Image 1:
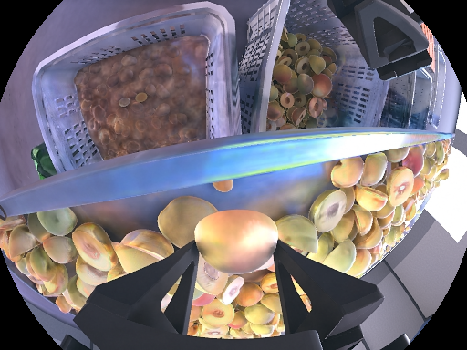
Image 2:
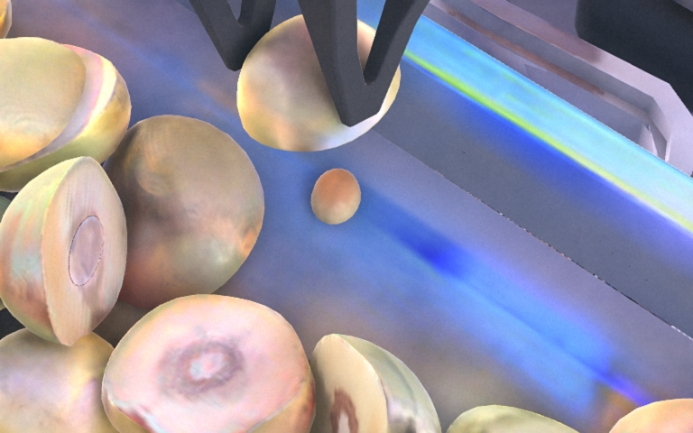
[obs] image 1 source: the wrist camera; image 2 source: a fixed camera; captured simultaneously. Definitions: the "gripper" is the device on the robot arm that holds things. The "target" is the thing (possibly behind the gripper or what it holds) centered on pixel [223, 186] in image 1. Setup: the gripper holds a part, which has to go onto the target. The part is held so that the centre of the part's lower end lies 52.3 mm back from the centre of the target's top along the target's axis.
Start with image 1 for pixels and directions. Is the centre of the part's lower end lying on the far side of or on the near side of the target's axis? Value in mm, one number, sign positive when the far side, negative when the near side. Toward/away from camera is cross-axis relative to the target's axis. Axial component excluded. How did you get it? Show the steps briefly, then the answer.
Image 1: leading end at (236,235), target at (223,186)
Image 2: leading end at (319,92), target at (335,183)
Let g be the gap along the axis, d the offset away from image 1's camera, and s the offset to the right in image 1
s ≈ -3.1 mm
In image 1 it looks 34.3 mm out along the axis: 0.59 g + 0.8 d + 0.01 s = 34.3
In image 2 it looks 30.4 mm out along the axis: 0.61 g - 0.67 d - 0.42 s = 30.4
Solving: g = 52.4 mm, d = 4.3 mm
=> 4.3
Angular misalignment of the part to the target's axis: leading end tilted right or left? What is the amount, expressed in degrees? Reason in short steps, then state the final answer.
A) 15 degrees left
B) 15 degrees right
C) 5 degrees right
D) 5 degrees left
Leading end at (236,235)
20 mm back along its center line: (237,262)
If it were straight, that would be at (245,260)
The difference has a component of 8.5 px left
At about 1.66 px/mm, that's 8.5 / 1.66 = 5.1 mm
Its tail end leans asin(5.1 / 20) = 15° that way, so its leading end points right
=> B
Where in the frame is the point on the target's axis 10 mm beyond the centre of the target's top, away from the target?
(226,193)
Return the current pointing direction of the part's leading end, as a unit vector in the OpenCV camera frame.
[0.00, -0.60, 0.80]
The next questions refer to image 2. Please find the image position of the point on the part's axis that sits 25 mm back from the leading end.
(300,38)
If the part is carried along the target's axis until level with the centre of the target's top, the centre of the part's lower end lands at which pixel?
(322,187)
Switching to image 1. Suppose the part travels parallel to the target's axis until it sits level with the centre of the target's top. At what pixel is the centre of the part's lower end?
(221,191)
